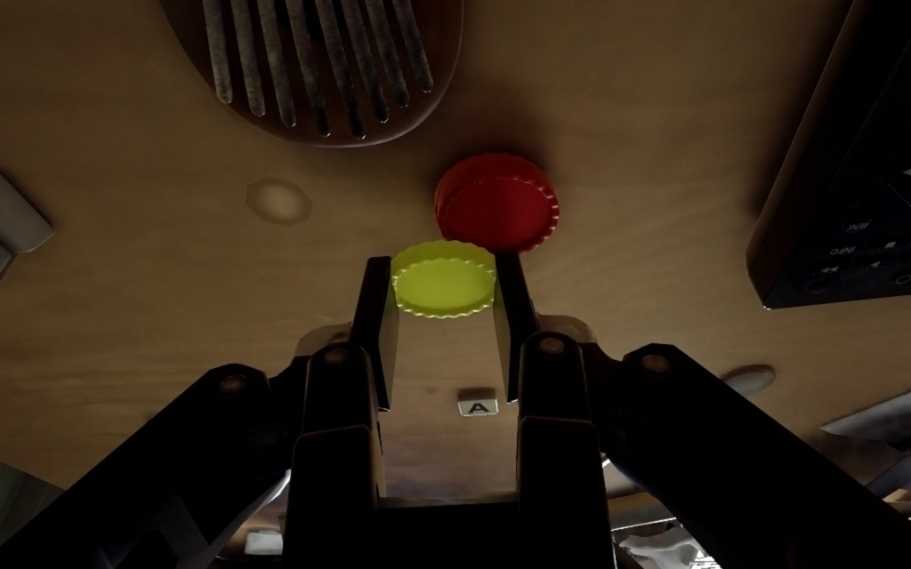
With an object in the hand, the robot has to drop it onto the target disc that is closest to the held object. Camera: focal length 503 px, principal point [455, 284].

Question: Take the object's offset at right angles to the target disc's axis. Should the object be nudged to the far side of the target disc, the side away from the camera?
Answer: No
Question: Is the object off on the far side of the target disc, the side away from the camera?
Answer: Yes
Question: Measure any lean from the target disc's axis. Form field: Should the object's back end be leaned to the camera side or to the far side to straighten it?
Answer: The back end should be leaned 5.8° to the camera side.
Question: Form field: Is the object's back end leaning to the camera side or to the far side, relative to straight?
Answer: The back end leans 5.8° to the far side.
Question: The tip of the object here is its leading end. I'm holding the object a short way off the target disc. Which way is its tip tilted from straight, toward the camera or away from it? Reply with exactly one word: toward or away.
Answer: toward
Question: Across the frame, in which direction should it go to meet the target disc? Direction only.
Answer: right
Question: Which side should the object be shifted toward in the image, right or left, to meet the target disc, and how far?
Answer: Right, 15.4 mm
